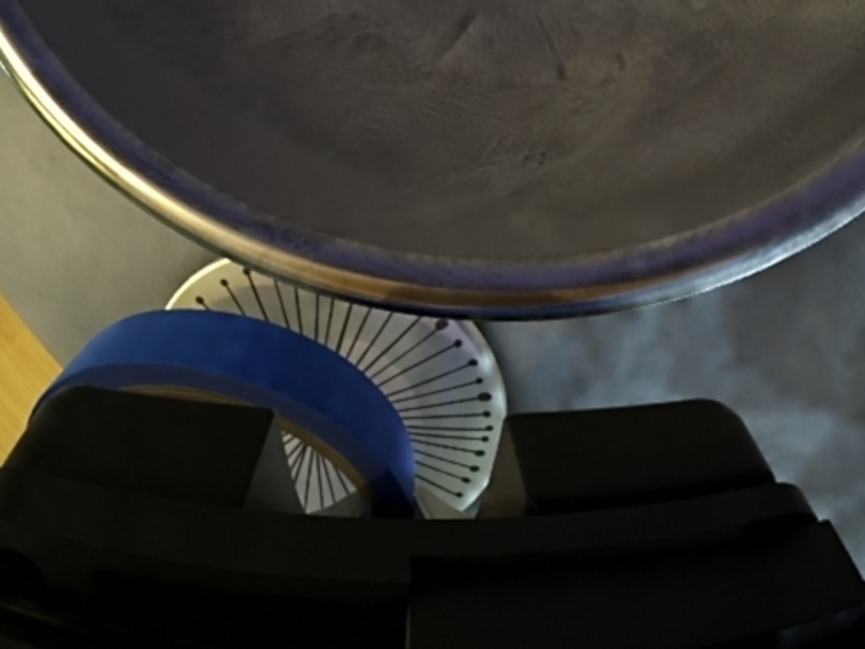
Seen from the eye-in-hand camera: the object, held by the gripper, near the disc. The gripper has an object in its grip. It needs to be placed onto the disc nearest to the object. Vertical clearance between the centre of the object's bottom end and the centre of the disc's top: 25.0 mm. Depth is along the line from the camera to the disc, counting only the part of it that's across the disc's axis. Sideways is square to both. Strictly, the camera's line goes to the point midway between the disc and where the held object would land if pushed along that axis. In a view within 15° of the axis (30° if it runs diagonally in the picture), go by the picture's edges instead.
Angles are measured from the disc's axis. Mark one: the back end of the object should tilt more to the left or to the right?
left
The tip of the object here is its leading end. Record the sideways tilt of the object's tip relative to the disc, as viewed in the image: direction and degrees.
Left, 8.8°
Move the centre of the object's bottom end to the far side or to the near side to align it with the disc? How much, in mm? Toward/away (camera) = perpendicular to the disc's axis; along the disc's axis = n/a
Near side, 10 mm
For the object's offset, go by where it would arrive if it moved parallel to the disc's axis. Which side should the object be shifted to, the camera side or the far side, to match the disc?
The camera side, 10 mm.
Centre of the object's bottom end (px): (228, 467)
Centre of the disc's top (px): (315, 417)
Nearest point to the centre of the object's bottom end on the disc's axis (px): (286, 471)
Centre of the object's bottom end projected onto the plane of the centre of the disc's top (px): (262, 416)
